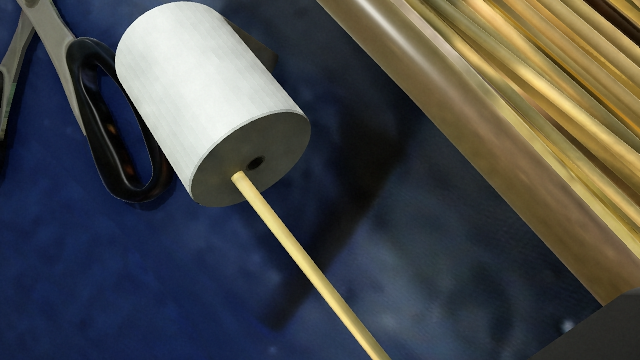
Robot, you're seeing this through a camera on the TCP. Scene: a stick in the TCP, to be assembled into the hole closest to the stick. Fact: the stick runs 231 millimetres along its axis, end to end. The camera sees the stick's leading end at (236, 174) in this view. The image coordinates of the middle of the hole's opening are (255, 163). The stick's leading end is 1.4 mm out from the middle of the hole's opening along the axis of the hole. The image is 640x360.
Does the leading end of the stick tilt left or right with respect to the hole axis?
Left
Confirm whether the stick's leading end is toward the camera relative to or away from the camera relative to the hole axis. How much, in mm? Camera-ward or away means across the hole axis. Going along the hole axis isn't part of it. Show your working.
Leading end at (236, 174), hole at (255, 163)
Gap along the axis ≈ 1.4 mm
Pushed straight in, it lands at (233, 171)
Its miss has a component of 5.6 px toward the camera
Scale that way ≈ 1.69 px/mm
Offset = 5.6 / 1.69 = 3.3 mm
Answer: 3.3 mm toward
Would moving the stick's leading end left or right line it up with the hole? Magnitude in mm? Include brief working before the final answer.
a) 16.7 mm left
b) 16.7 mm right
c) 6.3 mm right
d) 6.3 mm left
Leading end at (236, 174), hole at (255, 163)
Gap along the axis ≈ 1.4 mm
Pushed straight in, it lands at (233, 171)
Its miss has a component of 22.2 px left
Scale that way ≈ 3.54 px/mm
Offset = 22.2 / 3.54 = 6.3 mm
Answer: c
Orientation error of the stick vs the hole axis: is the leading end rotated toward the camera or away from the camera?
Toward
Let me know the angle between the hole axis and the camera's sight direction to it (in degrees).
62
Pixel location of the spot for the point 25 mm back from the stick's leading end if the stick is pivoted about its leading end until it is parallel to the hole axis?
(285, 246)
